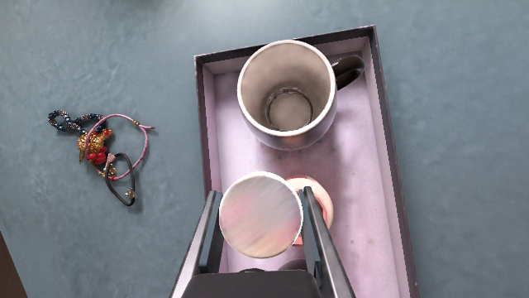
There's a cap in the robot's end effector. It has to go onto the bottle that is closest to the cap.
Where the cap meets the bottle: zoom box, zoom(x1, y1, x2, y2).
zoom(150, 78, 370, 298)
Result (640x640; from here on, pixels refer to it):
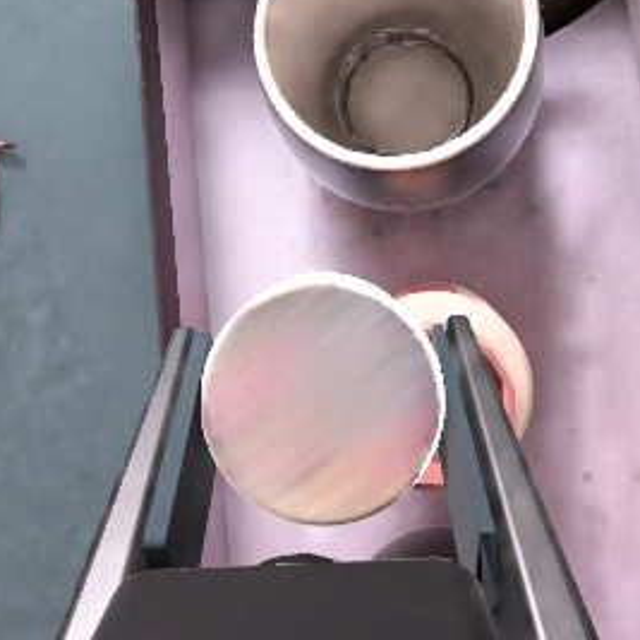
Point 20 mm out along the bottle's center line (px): (433, 432)
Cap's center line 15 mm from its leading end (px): (322, 396)
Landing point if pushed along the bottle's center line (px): (340, 362)
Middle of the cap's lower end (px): (324, 378)
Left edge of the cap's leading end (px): (218, 379)
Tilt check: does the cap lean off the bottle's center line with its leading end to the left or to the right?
Left
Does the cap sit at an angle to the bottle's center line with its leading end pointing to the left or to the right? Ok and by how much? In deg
Left, 9°
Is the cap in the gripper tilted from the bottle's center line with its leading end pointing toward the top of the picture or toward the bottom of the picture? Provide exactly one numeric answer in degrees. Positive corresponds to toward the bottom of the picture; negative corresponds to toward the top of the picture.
-1
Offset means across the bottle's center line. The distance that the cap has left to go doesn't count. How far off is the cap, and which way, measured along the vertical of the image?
9.4 mm toward the top
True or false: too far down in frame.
False
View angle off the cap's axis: 11°
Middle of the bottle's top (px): (434, 409)
